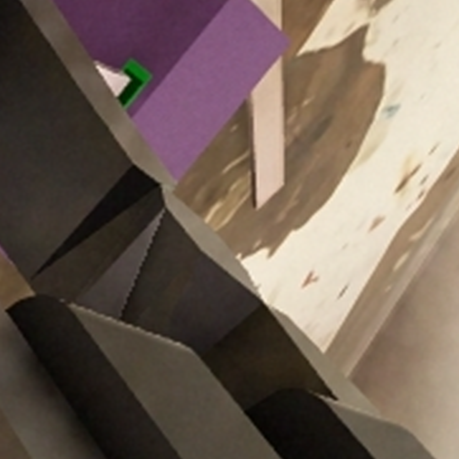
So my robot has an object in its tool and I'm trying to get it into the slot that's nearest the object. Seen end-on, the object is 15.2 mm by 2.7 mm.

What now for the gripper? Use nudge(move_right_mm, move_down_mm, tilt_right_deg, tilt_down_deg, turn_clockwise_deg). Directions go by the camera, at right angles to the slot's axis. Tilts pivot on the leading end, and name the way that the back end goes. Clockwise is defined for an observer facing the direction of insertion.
nudge(0.4, 0.3, 4, -5, -1)

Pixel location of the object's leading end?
(103, 103)

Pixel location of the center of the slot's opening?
(108, 107)

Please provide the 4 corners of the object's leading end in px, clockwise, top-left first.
(121, 70), (130, 79), (85, 137), (76, 128)

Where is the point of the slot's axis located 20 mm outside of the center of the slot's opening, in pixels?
(72, 84)

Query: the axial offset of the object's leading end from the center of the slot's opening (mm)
2 mm

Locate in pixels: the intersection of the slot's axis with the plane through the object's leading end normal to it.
(105, 105)

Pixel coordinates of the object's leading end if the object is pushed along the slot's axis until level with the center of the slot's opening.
(106, 106)
